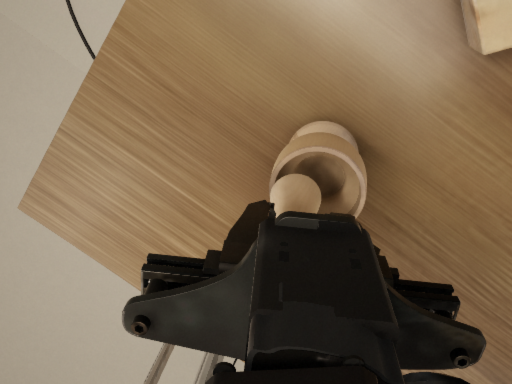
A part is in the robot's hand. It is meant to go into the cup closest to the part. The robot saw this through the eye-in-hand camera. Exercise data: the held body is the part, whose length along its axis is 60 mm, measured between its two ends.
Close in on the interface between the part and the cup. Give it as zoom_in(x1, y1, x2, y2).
zoom_in(170, 90, 380, 300)
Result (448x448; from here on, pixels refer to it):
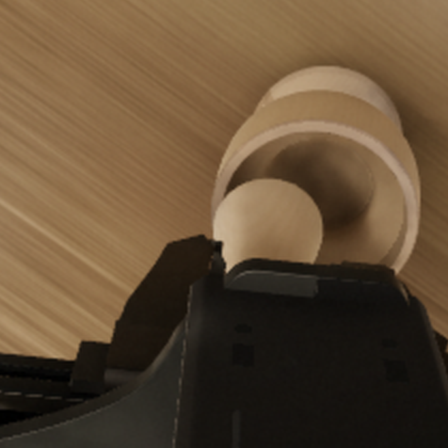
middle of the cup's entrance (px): (313, 219)
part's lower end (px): (267, 229)
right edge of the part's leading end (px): (322, 238)
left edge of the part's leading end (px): (213, 221)
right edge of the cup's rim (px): (405, 235)
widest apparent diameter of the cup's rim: 186 px
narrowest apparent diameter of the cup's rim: 169 px
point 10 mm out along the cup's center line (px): (310, 237)
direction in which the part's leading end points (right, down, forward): [0.07, -0.35, 0.93]
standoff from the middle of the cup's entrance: 3.6 mm
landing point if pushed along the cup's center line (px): (269, 223)
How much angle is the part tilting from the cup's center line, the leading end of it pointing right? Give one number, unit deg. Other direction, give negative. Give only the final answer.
-5
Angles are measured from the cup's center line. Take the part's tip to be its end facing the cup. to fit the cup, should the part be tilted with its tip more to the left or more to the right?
right
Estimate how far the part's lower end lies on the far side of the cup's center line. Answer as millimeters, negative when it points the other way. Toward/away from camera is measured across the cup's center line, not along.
3.1
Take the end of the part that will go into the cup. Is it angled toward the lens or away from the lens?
Away from the lens
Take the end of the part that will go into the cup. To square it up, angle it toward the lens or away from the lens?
Toward the lens
